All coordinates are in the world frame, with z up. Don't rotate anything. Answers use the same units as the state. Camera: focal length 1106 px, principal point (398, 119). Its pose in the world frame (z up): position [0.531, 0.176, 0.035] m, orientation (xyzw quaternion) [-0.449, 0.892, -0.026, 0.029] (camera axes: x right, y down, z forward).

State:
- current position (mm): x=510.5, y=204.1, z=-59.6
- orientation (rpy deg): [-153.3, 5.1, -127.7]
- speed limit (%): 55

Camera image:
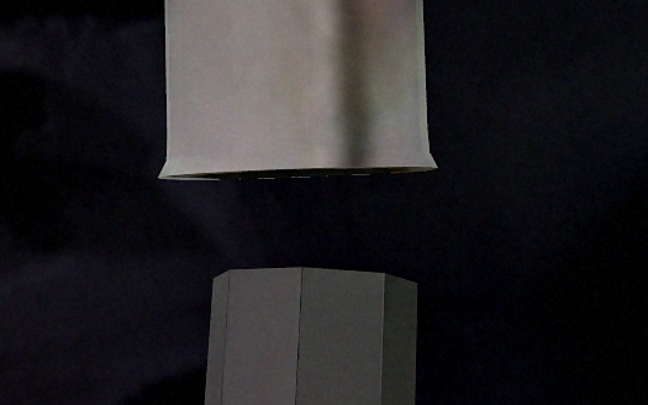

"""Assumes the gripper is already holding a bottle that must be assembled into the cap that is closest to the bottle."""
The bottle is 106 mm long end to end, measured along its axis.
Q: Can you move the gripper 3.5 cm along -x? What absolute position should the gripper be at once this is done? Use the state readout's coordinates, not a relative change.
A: x=475.5, y=204.1, z=-59.6
